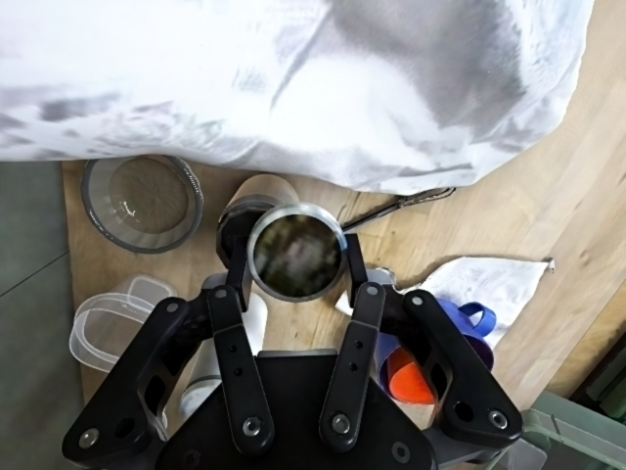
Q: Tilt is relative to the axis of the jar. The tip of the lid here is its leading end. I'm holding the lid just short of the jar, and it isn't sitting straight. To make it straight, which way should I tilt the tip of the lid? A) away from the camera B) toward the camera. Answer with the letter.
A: B
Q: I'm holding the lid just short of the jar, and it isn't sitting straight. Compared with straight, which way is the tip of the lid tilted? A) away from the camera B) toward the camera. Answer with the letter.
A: A
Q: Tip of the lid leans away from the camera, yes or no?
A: Yes
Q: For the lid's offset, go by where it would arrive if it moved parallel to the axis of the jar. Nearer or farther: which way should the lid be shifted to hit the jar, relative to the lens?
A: Farther
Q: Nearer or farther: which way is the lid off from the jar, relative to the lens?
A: Nearer
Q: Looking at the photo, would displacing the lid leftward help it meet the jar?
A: Yes
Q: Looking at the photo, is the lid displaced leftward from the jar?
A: No
